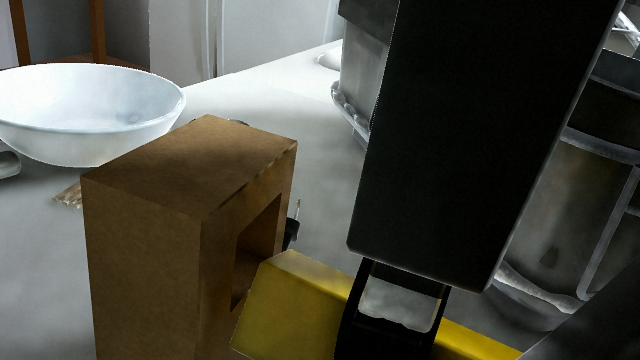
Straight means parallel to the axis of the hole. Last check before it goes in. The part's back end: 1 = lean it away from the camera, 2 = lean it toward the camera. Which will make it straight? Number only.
2
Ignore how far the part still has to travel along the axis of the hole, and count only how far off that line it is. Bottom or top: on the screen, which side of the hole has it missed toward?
bottom
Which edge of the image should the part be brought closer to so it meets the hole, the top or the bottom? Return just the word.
top
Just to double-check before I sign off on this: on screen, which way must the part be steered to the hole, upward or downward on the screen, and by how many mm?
Upward, 12 mm
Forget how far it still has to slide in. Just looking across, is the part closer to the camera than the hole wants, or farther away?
closer
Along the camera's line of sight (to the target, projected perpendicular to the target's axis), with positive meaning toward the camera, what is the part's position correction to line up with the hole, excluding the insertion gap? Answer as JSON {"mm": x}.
{"mm": -4}
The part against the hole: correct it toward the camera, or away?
away
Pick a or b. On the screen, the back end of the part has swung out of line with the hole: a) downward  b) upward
a
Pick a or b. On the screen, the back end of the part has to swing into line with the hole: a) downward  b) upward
b
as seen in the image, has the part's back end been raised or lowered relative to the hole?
it's been lowered.
